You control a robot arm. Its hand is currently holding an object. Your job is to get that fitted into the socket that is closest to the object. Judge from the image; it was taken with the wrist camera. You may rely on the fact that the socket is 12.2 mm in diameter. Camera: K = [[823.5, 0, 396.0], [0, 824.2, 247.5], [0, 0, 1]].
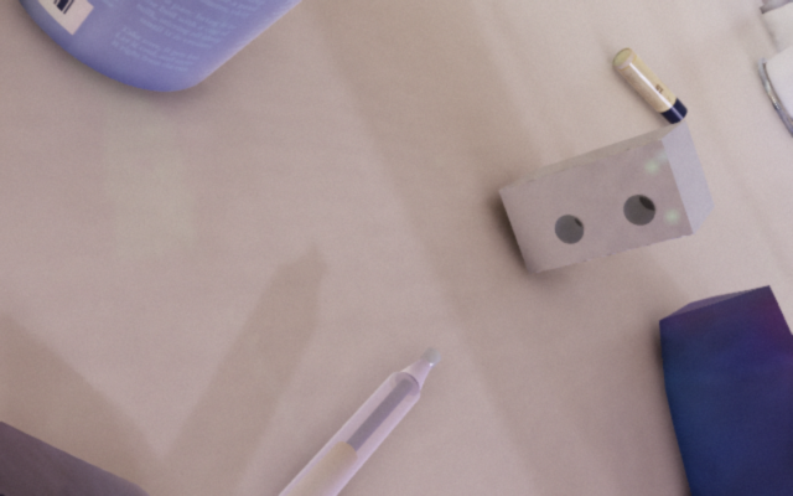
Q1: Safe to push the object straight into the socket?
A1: Not yet. Tilt the object's tail end 3° right and 12° up in the image, pivoting on its leading end. Move the object 5.0 mm up in the image. Then push it straight in.

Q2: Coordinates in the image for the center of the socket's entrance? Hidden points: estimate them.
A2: (569, 229)

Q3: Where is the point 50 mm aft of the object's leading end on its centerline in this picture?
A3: (332, 467)

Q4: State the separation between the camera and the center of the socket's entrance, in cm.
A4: 34.1 cm

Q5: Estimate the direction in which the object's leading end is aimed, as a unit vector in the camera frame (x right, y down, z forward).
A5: [0.53, -0.46, 0.71]

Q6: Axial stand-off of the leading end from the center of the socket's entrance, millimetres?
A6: 117.6 mm

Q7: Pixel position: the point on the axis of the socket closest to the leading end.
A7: (435, 339)

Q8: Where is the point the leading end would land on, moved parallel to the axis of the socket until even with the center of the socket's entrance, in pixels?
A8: (566, 240)
